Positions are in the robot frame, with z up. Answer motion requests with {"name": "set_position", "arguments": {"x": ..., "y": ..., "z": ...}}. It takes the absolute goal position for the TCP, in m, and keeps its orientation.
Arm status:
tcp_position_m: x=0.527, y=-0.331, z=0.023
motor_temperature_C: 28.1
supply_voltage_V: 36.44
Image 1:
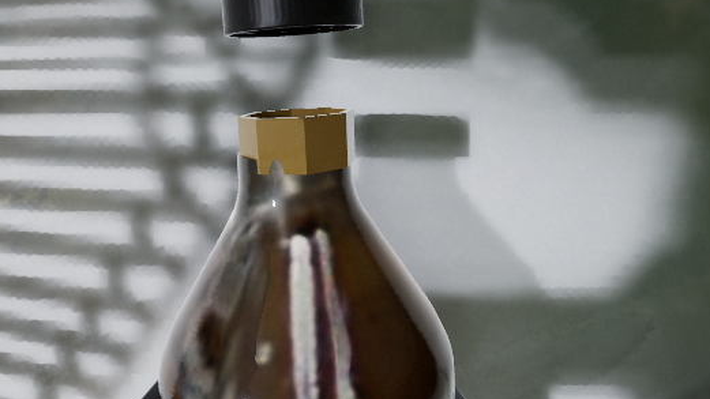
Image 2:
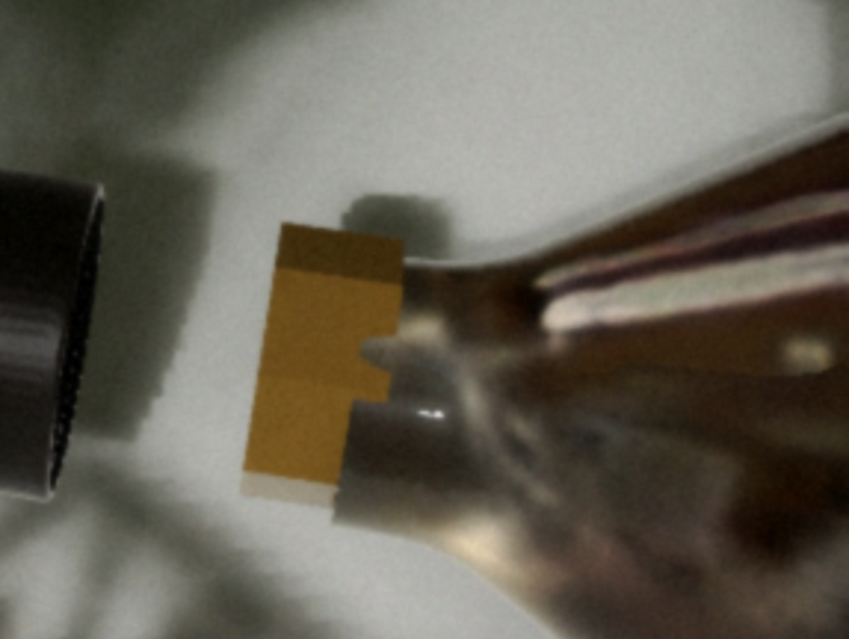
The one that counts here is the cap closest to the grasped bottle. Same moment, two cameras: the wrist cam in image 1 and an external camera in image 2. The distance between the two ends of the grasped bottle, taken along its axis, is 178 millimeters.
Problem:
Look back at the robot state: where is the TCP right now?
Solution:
x=0.527, y=-0.331, z=0.023
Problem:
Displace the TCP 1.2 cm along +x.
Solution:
{"name": "set_position", "arguments": {"x": 0.539, "y": -0.331, "z": 0.023}}
